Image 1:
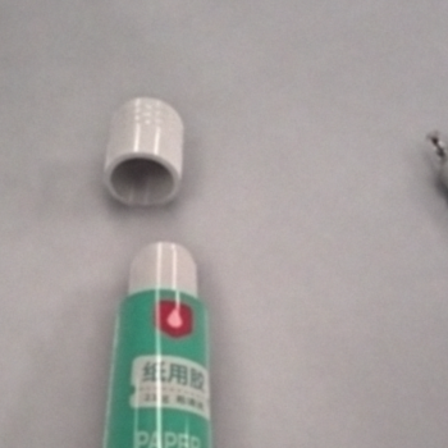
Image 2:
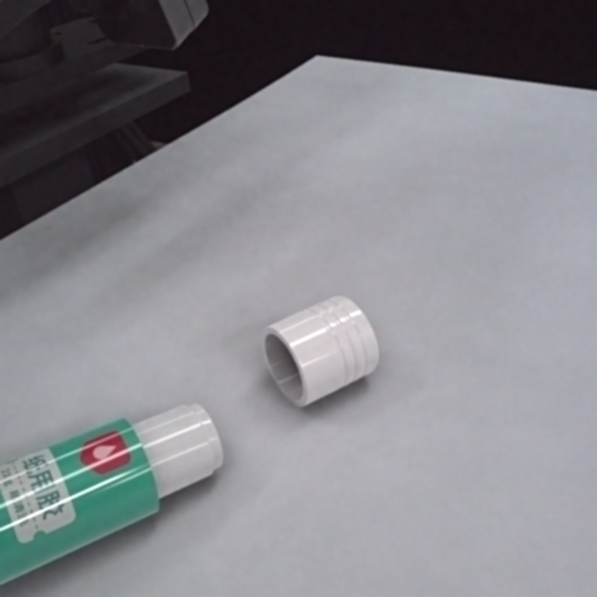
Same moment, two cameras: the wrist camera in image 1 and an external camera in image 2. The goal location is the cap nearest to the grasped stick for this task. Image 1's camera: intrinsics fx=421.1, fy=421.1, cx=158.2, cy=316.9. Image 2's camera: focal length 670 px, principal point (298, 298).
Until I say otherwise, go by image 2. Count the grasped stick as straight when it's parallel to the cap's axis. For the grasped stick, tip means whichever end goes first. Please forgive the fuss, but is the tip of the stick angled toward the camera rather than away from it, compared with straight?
No
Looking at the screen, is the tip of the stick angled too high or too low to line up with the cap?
Too low
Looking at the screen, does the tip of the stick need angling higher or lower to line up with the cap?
Higher
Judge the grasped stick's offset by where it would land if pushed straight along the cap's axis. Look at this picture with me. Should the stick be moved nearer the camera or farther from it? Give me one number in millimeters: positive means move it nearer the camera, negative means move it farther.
-4.4 mm
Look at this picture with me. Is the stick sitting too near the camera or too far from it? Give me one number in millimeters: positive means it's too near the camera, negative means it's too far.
+4.4 mm
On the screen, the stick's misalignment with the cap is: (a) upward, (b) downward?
(b) downward
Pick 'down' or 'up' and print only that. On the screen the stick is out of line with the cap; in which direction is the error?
down
